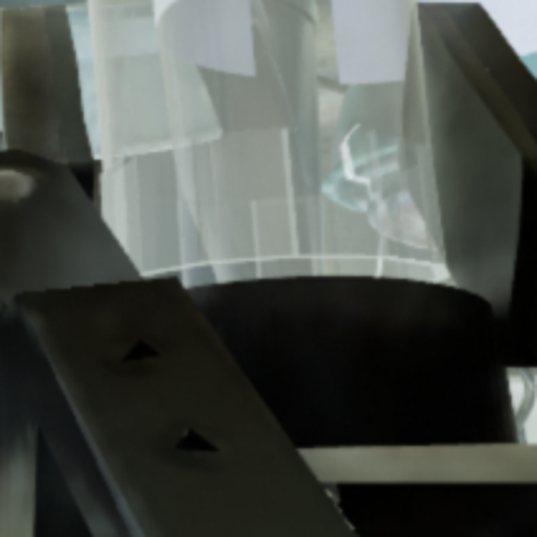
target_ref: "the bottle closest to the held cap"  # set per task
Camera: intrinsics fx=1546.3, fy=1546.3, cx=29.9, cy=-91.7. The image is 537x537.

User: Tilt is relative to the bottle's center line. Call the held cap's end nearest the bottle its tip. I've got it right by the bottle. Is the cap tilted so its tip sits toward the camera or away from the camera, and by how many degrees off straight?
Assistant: Tip away from the camera, 6°

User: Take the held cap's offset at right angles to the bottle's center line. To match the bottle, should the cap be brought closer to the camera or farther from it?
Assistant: Farther

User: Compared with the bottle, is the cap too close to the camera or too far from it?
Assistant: Too close

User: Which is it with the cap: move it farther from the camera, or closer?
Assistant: Move it farther from the camera, 11 mm.
